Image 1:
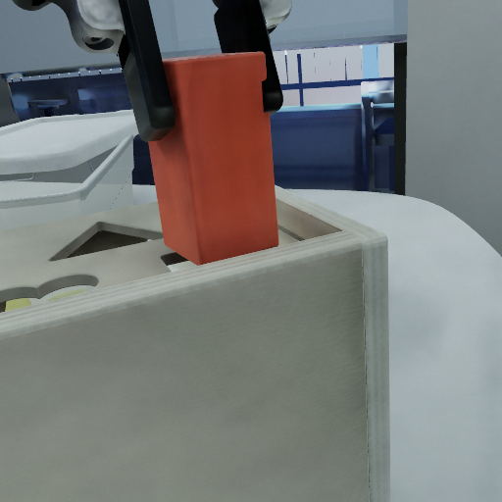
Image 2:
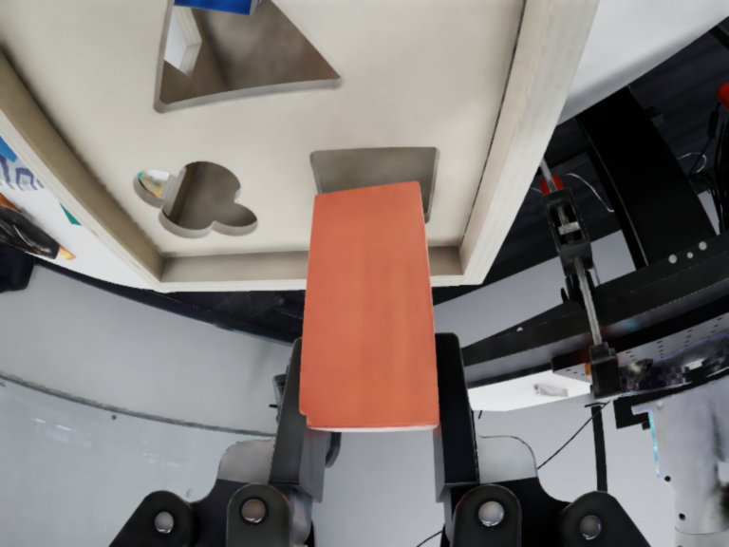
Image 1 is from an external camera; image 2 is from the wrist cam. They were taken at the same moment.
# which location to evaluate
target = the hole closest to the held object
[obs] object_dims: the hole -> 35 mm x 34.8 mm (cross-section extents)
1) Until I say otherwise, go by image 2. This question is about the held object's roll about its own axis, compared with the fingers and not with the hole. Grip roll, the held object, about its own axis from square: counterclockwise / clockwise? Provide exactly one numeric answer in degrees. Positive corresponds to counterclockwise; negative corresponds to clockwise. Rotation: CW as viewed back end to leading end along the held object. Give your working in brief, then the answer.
Across its leading end, its midline runs from (328, 222) to (423, 210)
Square in the fingers, that would run from (327, 219) to (423, 214)
So it's rolled about 7° counterclockwise
Final answer: 7
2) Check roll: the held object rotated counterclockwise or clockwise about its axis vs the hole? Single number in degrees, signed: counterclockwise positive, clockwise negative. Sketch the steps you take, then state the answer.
Across its leading end, its midline runs from (328, 222) to (423, 210)
Matched to the hole, that would run from (327, 218) to (423, 215)
So it's rolled about 9° counterclockwise
Final answer: 9
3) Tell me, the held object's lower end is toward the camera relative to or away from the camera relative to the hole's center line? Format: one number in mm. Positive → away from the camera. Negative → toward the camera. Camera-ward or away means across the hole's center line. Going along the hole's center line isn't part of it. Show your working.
Image 2: leading end at (375, 216), hole at (376, 191)
Image 1: leading end at (220, 246), hole at (220, 260)
Let g be the gap along the axis, d the offset away from image 2's camera, and s the offset to the right in image 2
s ≈ -0.5 mm
In image 2 it looks 7.6 mm out along the axis: 0.76 g + 0.65 d = 7.6
In image 1 it looks 4.5 mm out along the axis: 0.93 g - 0.34 d + 0.1 s = 4.5
Solving: g = 6.4 mm, d = 4.2 mm
Final answer: 4.2
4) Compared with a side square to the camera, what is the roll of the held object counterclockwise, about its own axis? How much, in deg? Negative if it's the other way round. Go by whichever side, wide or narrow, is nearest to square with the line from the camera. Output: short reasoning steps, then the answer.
Across its leading end, its midline runs from (328, 222) to (423, 210)
Square to the camera, that would run from (327, 218) to (423, 215)
So it's rolled about 10° counterclockwise
Final answer: 10
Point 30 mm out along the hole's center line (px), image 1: (209, 174)
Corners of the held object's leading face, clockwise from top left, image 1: (163, 245), (235, 226), (280, 246), (202, 270)
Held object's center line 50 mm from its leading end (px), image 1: (203, 91)
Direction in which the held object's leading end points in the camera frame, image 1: [0.08, 0.93, 0.36]
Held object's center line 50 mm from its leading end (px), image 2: (379, 388)
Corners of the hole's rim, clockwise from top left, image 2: (308, 151), (440, 147), (428, 223), (326, 226)
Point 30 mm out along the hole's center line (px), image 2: (378, 281)
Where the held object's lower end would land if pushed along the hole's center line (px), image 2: (374, 199)
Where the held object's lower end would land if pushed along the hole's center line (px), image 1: (222, 264)
